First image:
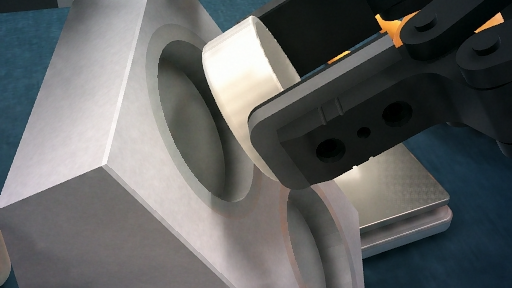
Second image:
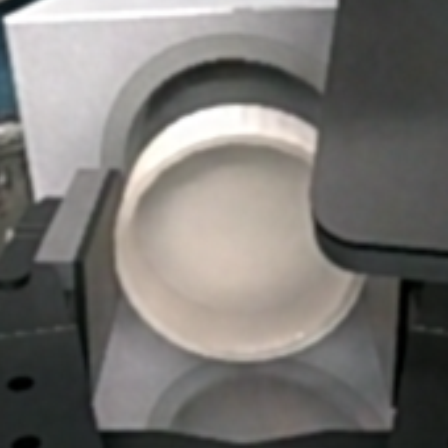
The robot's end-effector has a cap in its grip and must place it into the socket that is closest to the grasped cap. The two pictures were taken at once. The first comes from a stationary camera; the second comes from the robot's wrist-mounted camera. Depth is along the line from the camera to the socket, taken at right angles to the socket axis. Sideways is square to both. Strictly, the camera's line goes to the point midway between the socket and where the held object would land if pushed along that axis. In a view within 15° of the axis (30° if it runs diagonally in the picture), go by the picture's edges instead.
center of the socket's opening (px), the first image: (209, 120)
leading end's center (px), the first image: (241, 114)
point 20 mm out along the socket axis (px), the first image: (277, 91)
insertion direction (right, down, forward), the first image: [-0.86, 0.34, 0.38]
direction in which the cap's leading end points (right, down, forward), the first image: [-0.85, 0.47, 0.22]
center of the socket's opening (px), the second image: (241, 177)
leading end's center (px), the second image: (242, 212)
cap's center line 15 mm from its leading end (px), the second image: (241, 250)
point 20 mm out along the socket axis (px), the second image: (213, 223)
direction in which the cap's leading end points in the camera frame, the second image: [0.01, -0.32, 0.95]
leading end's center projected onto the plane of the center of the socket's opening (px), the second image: (251, 195)
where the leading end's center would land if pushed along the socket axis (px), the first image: (217, 124)
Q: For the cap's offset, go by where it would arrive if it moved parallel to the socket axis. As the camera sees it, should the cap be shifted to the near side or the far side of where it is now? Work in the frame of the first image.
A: the near side
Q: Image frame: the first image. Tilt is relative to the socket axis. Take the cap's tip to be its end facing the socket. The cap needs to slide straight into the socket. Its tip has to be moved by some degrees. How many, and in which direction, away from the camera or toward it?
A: 10 degrees, away from the camera.
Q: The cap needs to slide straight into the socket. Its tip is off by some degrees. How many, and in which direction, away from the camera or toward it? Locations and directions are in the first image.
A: 10 degrees, toward the camera.
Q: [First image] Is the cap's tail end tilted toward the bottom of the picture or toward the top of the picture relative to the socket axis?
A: up
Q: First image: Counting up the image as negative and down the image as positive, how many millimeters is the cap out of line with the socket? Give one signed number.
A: +1.9 mm
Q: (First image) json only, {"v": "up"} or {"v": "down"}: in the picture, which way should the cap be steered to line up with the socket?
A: {"v": "up"}
